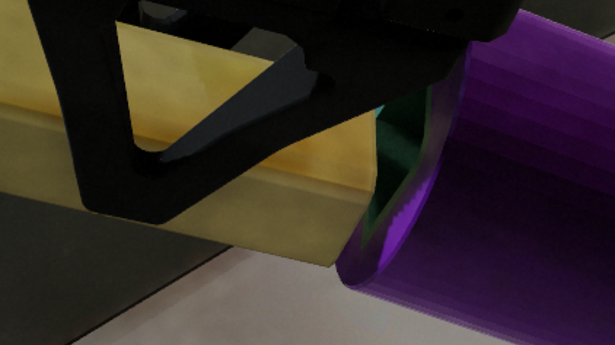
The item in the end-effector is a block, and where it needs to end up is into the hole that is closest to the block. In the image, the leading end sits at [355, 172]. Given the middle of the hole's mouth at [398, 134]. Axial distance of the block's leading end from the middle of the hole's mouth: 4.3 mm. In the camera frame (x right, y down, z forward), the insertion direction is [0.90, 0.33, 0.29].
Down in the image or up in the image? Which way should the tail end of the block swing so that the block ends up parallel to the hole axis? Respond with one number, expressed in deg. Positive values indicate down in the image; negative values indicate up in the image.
-5

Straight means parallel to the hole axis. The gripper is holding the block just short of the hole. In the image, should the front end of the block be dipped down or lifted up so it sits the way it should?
down

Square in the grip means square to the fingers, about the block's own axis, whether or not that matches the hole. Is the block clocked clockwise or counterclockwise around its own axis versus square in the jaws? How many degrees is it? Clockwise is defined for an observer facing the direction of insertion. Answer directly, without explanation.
1° clockwise

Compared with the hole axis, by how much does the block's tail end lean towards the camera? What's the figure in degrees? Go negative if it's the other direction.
1

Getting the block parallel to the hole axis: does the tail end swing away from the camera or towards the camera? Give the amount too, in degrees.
1° away
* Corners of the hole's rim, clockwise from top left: [429, 38], [423, 152], [367, 232], [375, 118]
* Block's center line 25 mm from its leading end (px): [220, 140]
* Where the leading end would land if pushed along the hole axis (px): [377, 180]
